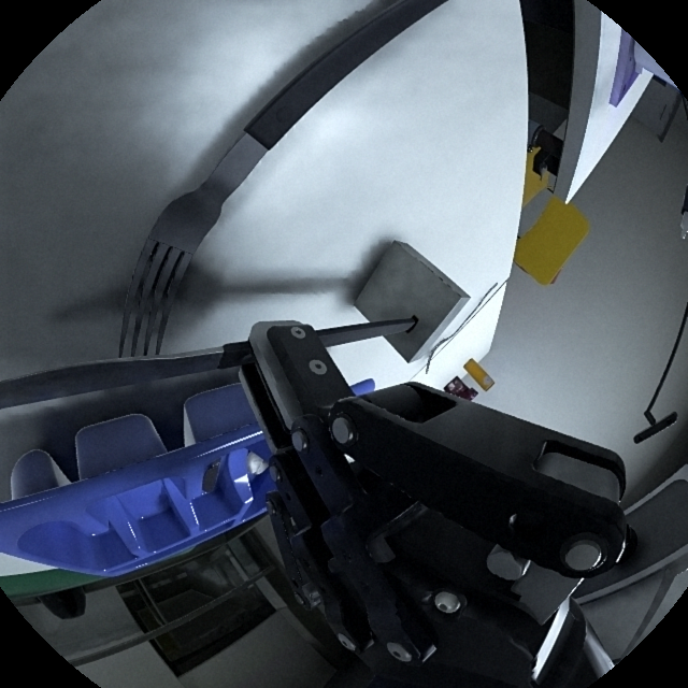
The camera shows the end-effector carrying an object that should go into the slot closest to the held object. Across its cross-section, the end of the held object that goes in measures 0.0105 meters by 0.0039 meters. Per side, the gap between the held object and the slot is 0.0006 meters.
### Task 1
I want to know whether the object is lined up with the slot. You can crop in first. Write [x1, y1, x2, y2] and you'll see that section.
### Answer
[350, 280, 460, 390]
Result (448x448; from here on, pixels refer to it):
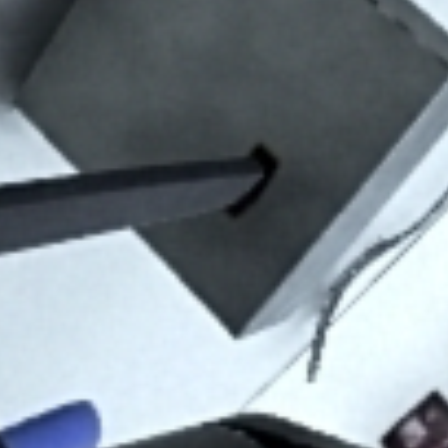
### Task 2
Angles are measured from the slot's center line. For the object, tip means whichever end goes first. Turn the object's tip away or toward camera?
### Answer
away
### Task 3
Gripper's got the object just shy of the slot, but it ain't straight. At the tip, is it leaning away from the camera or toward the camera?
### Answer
Toward
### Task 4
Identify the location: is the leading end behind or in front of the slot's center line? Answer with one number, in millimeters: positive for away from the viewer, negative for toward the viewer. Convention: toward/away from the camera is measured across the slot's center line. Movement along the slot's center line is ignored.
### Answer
0.6
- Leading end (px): (241, 183)
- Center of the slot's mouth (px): (248, 182)
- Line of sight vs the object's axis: 33°
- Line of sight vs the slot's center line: 29°
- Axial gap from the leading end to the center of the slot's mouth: 0.9 mm
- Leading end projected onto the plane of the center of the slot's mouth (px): (244, 182)
